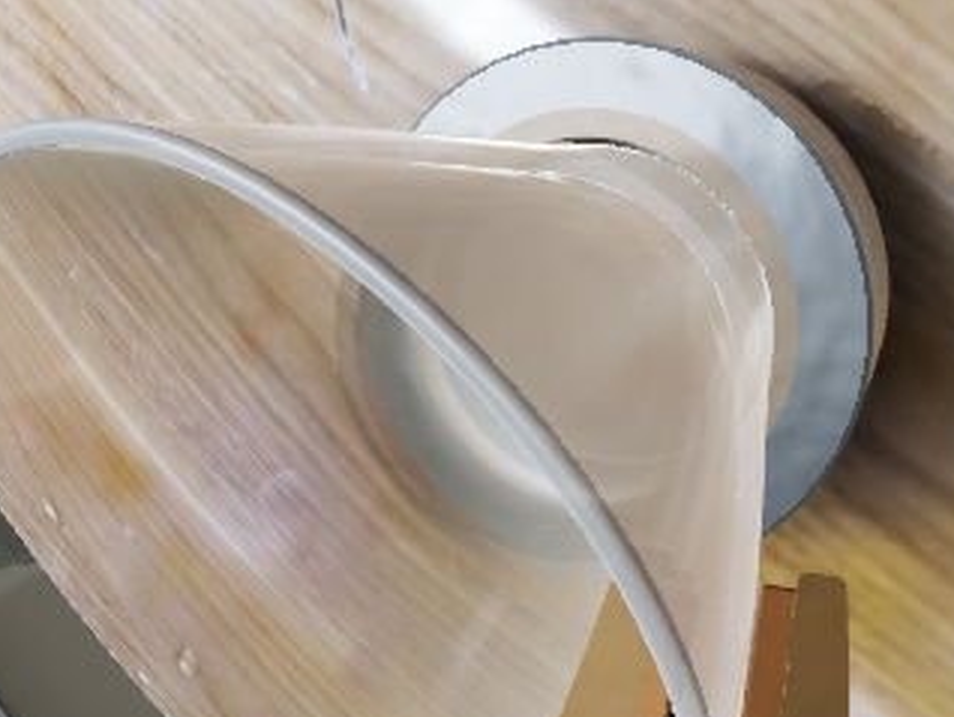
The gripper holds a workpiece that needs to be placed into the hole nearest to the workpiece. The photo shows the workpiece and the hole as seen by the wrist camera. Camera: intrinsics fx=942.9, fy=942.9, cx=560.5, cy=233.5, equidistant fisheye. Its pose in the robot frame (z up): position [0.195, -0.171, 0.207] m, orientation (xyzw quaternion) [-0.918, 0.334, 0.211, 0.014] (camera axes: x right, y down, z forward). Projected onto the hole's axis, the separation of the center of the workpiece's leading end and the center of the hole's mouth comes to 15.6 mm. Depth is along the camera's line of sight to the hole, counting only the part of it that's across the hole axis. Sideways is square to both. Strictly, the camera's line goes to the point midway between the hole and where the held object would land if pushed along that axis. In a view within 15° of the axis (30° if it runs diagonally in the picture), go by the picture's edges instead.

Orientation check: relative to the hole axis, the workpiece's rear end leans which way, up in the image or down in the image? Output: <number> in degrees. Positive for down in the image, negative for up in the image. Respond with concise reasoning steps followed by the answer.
Leading end at (605, 314)
50 mm back along its center line: (471, 429)
If it were straight, that would be at (464, 390)
The difference has a component of 38.6 px down in the image
At about 7.87 px/mm, that's 38.6 / 7.87 = 4.9 mm
Its rear end leans asin(4.9 / 50) = 6° that way, so its leading end points up in the image
Answer: 6

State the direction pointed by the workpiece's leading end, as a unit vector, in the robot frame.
[0.06, 0.09, -0.99]

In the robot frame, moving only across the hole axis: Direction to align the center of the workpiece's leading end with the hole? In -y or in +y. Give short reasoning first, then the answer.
Move down in the image ≈ -0.4 mm, along [-0.18, -0.98, 0.00]
Move away from the camera ≈ 10.7 mm, along [-0.98, 0.18, 0.00]
y: -0.4 × -0.98 + 10.7 × 0.18 = 2.3 mm
Answer: +y

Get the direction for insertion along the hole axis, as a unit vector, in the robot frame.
[0.00, 0.00, -1.00]

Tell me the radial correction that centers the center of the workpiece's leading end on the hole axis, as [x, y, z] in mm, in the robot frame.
[-10.5, 2.3, 0.0]

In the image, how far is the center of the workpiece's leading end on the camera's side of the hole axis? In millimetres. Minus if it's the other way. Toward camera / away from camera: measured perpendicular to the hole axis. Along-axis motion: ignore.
10.7

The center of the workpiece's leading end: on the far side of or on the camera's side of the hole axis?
Camera's side
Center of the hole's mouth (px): (588, 320)
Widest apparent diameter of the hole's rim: 361 px
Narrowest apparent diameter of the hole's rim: 329 px
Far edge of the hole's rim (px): (454, 392)
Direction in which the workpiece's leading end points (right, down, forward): [0.38, -0.22, 0.90]
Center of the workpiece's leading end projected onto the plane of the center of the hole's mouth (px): (635, 297)
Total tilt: 6°
